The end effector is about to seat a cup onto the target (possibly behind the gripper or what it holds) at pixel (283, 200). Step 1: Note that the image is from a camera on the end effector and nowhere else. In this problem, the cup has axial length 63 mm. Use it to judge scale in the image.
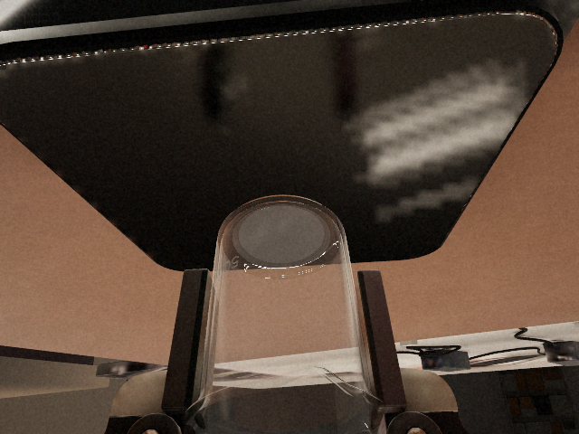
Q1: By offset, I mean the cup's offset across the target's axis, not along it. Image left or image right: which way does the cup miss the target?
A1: Image left

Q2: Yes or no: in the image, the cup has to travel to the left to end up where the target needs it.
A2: No

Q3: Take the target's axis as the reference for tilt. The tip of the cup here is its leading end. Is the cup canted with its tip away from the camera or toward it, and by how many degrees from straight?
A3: Tip away from the camera, 18°
